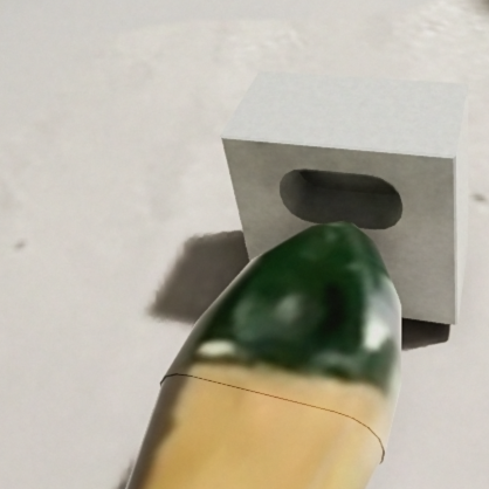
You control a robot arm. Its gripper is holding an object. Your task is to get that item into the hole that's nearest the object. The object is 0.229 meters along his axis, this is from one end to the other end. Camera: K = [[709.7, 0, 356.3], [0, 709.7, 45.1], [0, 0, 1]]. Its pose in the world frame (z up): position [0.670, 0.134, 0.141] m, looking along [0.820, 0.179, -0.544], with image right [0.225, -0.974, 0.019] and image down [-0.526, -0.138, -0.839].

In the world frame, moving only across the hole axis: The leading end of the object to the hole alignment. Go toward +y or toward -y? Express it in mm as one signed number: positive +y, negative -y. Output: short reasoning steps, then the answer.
Move to the right ≈ -3.3 mm, along [0.00, -0.98, -0.22]
Move further from the camera ≈ -3.5 mm, along [0.00, 0.22, -0.98]
y: -3.3 × -0.98 + -3.5 × 0.22 = 2.5 mm
So: 2.5

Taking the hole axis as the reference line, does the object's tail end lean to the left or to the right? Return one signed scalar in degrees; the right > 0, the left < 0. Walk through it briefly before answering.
Leading end at (347, 228)
30 mm back along its center line: (293, 357)
If it were straight, that would be at (305, 360)
The difference has a component of 12.0 px to the left
At about 6.0 px/mm, that's 12.0 / 6.0 = 2.0 mm
Its tail end leans asin(2.0 / 30) = 4° that way, so its leading end points to the right
So: -4

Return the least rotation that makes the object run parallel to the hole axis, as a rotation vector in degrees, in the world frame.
[0, 0, 4]

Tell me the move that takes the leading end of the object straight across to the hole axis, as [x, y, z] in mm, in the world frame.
[0.0, 2.5, 4.1]

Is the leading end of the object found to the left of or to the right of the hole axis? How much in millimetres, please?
3.3 mm right

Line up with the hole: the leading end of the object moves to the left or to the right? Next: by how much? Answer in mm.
3.3 mm left

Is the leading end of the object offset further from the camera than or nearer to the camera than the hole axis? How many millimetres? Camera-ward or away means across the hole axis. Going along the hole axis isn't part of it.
3.5 mm further

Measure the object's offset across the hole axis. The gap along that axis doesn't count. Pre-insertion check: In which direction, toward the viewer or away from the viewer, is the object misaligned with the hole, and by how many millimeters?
Away from the viewer, 3.5 mm

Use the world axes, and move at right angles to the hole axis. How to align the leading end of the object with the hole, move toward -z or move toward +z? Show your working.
Move to the right ≈ -3.3 mm, along [0.00, -0.98, -0.22]
Move further from the camera ≈ -3.5 mm, along [0.00, 0.22, -0.98]
z: -3.3 × -0.22 + -3.5 × -0.98 = 4.2 mm
So: +z

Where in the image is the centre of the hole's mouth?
(340, 199)

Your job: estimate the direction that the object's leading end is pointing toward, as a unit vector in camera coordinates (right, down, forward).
[0.29, -0.51, 0.81]

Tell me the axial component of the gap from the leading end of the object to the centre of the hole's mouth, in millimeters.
3.3

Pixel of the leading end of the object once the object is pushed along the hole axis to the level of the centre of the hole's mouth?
(351, 216)

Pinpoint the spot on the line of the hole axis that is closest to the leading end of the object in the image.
(335, 211)
